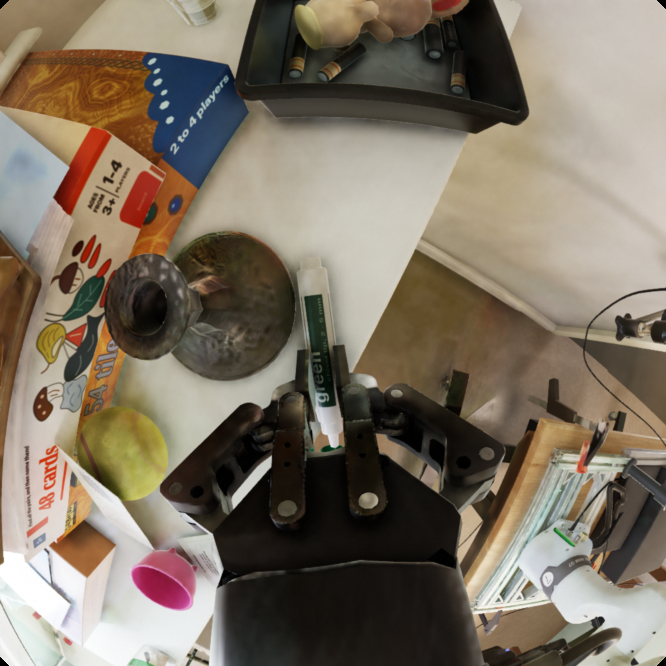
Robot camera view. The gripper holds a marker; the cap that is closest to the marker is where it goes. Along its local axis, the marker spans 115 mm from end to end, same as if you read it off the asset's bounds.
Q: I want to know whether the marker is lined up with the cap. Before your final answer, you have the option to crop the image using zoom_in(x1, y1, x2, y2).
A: zoom_in(290, 400, 390, 500)
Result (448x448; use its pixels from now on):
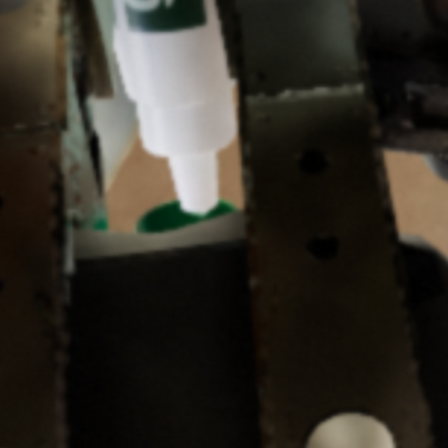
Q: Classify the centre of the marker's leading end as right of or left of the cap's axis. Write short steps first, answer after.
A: Leading end at [200, 216], cap at [187, 219]
Gap along the axis ≈ 1.2 mm
Pushed straight in, it lands at [201, 224]
Its miss has a component of 13.2 px right
Scale that way ≈ 7.17 px/mm
Offset = 13.2 / 7.17 = 1.8 mm
=> right
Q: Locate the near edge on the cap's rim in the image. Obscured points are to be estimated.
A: [190, 239]
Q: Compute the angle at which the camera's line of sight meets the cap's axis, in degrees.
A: 65 deg
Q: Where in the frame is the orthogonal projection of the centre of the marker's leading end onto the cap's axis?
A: [186, 211]
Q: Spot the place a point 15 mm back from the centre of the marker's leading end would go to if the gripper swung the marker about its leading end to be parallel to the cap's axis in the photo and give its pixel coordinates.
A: [187, 118]
